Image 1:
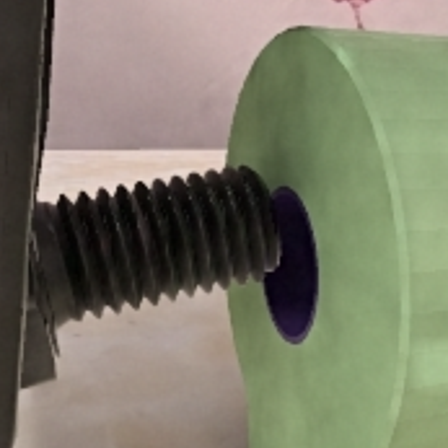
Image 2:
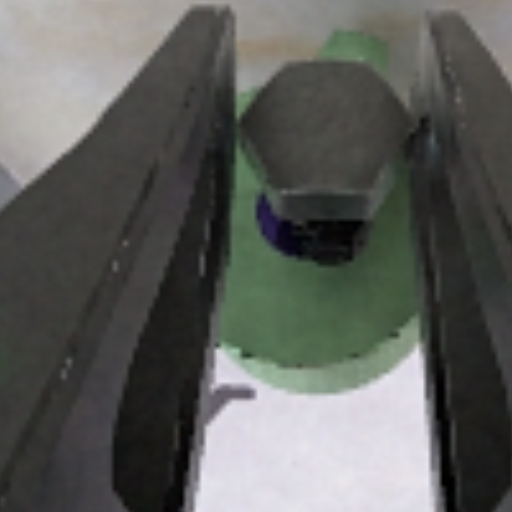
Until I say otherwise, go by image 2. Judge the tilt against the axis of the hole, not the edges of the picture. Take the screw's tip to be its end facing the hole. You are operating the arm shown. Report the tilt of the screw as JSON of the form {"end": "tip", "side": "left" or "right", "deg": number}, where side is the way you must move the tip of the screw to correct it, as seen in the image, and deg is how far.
{"end": "tip", "side": "right", "deg": 3}
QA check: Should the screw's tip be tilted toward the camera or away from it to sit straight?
The tip should be tilted 8° away from the camera.
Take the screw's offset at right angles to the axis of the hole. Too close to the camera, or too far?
Too close.
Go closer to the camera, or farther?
Farther.
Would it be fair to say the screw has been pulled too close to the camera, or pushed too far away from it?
pulled
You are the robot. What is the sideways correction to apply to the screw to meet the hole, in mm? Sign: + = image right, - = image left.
-3.3 mm
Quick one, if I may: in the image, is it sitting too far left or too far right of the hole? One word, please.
right
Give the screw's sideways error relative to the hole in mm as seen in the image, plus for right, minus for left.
+3.3 mm
